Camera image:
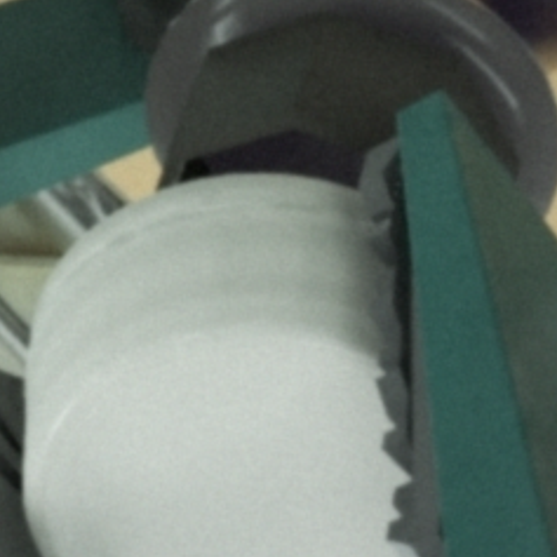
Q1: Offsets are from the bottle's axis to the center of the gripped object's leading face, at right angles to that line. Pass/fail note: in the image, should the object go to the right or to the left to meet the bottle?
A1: To the right
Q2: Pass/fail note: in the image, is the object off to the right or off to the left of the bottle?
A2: Off to the left
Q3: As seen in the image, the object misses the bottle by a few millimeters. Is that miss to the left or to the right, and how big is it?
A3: To the left, 2.3 mm
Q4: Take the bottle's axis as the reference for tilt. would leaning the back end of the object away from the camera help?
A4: yes
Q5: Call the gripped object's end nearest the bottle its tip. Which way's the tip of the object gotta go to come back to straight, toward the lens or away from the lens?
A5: Toward
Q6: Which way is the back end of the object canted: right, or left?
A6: It's canted right.
